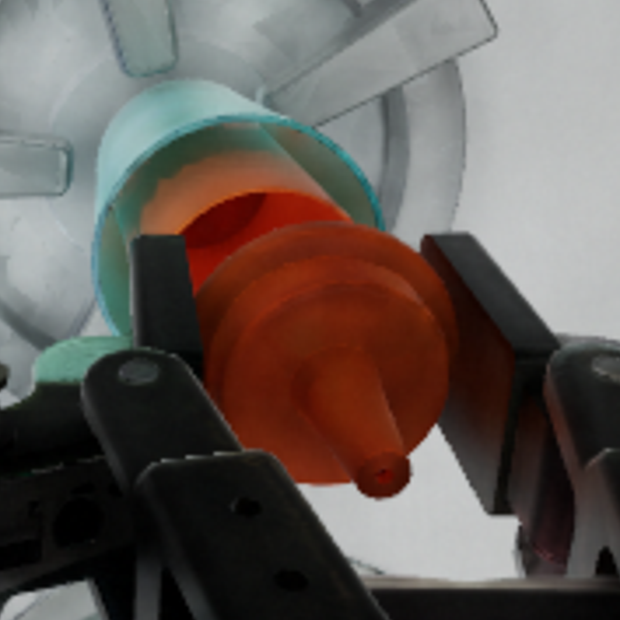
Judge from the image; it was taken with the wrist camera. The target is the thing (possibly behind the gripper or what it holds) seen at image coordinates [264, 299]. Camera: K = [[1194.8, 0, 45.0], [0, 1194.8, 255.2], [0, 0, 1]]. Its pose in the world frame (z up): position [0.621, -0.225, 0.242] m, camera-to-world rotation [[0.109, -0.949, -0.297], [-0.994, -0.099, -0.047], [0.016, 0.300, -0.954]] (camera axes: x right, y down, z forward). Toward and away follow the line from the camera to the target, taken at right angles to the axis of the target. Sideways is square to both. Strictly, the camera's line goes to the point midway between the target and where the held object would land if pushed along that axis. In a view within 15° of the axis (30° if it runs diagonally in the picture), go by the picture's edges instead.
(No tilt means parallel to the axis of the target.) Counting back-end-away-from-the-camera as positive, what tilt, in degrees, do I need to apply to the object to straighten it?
-5 degrees

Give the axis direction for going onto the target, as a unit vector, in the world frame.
[0.00, 0.00, -1.00]

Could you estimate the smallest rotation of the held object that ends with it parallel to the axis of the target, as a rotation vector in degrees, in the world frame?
[-2, 5, 0]

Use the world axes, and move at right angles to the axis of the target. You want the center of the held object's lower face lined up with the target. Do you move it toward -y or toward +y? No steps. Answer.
+y

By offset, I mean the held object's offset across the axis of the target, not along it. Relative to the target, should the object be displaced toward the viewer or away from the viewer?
Away from the viewer

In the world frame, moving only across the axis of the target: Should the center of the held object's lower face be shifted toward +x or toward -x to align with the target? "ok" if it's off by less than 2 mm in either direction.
-x

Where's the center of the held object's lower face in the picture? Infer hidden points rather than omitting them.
[314, 348]

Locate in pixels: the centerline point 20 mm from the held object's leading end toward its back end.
[358, 428]

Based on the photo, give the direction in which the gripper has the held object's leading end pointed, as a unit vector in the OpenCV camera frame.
[-0.04, -0.38, 0.93]

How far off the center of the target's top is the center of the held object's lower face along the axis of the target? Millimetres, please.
27 mm

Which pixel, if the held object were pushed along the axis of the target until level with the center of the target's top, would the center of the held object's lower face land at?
[272, 281]
